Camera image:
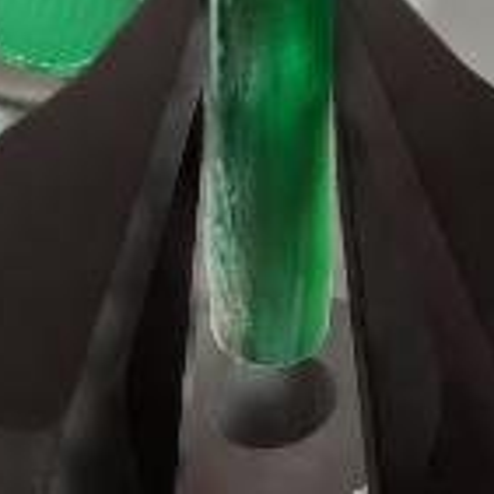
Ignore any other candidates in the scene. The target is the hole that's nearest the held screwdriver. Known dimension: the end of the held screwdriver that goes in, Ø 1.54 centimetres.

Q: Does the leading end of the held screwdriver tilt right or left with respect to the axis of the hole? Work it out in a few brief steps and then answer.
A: Leading end at [270, 344]
50 mm back along its center line: [272, 42]
If it were straight, that would be at [169, 49]
The difference has a component of 99.3 px right
At about 9.12 px/mm, that's 99.3 / 9.12 = 10.9 mm
Its tail end leans asin(10.9 / 50) = 13° that way, so its leading end points left
So: left

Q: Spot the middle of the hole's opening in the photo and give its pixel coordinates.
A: [272, 399]

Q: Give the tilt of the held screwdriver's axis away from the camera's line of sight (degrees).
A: 42°

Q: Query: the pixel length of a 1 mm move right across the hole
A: 7.2

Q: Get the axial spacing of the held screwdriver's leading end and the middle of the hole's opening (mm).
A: 12.1 mm

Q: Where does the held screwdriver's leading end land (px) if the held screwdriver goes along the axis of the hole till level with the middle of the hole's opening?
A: [289, 396]
